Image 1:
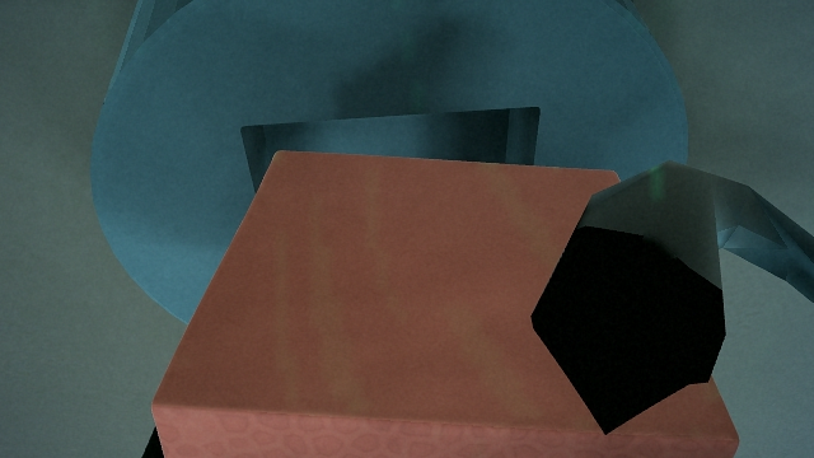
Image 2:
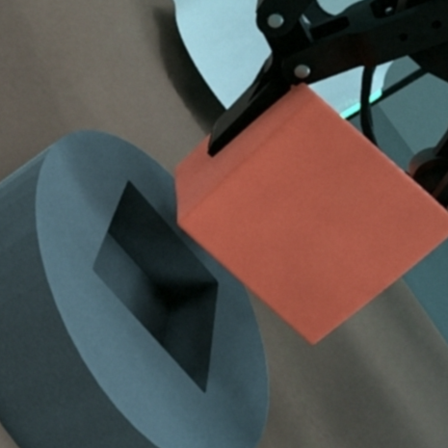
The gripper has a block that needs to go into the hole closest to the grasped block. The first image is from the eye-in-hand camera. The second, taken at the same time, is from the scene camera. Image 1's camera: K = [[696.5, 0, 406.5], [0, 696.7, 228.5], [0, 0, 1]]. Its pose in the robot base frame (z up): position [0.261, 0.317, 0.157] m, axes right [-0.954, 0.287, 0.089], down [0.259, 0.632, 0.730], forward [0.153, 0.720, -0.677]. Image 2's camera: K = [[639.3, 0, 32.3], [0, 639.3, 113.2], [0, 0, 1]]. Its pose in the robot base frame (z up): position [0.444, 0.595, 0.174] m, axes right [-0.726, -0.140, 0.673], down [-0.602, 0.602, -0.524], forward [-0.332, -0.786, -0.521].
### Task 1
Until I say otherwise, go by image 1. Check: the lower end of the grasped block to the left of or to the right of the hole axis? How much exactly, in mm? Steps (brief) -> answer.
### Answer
Leading end at (439, 293), hole at (398, 220)
Gap along the axis ≈ 28.0 mm
Pushed straight in, it lands at (424, 195)
Its miss has a component of 29.0 px right
Scale that way ≈ 4.38 px/mm
Offset = 29.0 / 4.38 = 6.6 mm
Answer: right, 6.6 mm
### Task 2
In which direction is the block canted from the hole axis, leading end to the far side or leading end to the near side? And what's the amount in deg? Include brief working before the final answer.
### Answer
If it were straight, the block would be seen about 53° from end-on
It's seen about 38° from end-on
Its rear end leans 53 - 38 = 15° to the near side, so its leading end points to the far side
Answer: far side, 15°
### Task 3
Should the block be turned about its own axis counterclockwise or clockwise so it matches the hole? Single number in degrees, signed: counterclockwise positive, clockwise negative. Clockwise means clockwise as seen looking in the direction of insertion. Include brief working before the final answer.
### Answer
Across its leading end, its midline runs from (286, 285) to (594, 302)
Matched to the hole, that would run from (286, 291) to (595, 296)
So it's rolled about 3° clockwise
Answer: 3
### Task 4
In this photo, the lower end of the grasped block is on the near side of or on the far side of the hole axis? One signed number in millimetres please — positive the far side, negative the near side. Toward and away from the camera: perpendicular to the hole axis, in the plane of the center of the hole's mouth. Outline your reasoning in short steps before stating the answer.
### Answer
Image 1: leading end at (439, 293), hole at (398, 220)
Image 2: leading end at (235, 246), hole at (163, 277)
Let g be the gap along the axis, d the offset away from image 1's camera, and s the offset to the right in image 1
s ≈ 6.6 mm
In image 1 it looks 15.3 mm out along the axis: 0.73 g + 0.69 d - 0.02 s = 15.3
In image 2 it looks 29.1 mm out along the axis: 0.87 g - 0.41 d + 0.26 s = 29.1
Solving: g = 28.0 mm, d = -7.3 mm
Answer: -7.3
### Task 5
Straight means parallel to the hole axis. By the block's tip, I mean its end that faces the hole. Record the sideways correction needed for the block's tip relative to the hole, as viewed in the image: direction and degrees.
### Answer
Left, 7°
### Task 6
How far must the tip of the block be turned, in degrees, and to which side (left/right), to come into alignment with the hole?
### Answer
7 degrees, left
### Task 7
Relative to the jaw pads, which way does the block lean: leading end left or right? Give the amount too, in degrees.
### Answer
0°
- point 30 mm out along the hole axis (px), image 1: (410, 327)
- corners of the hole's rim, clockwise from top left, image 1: (238, 126), (546, 104), (516, 290), (284, 310)
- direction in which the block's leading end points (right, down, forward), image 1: [0.06, -0.54, 0.84]
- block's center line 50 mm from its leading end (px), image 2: (338, 154)
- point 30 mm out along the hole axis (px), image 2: (227, 244)
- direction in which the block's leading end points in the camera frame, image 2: [-0.64, 0.71, 0.30]
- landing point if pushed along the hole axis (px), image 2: (176, 275)
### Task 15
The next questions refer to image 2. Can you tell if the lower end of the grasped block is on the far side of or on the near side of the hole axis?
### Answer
far side
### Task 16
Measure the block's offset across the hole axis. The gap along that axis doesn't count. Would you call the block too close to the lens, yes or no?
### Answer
No
